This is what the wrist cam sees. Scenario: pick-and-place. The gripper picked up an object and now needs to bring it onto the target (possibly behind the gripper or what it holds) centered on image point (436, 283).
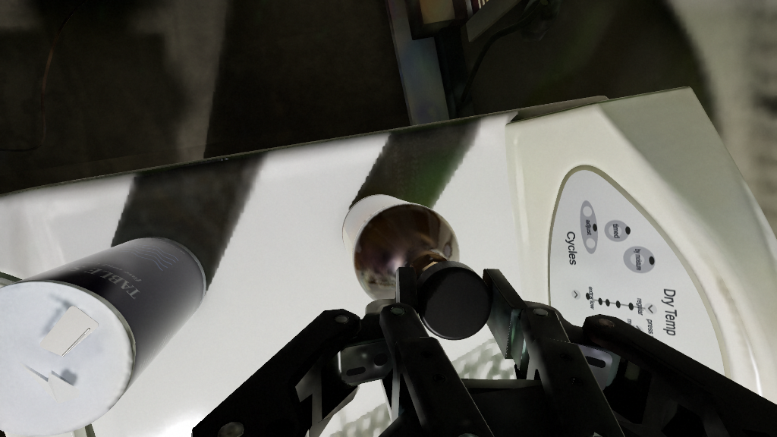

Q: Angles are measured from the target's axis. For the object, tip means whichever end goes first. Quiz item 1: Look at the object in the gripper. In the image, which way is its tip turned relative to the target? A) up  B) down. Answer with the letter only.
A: B

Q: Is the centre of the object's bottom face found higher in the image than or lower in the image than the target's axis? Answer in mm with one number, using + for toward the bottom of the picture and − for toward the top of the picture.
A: -0.1

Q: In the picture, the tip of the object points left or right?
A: right

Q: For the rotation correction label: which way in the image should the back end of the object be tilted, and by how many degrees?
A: Right, 10°
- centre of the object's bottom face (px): [448, 295]
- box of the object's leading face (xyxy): [413, 260, 483, 329]
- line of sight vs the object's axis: 17 degrees
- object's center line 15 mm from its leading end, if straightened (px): [461, 306]
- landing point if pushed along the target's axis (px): [436, 283]
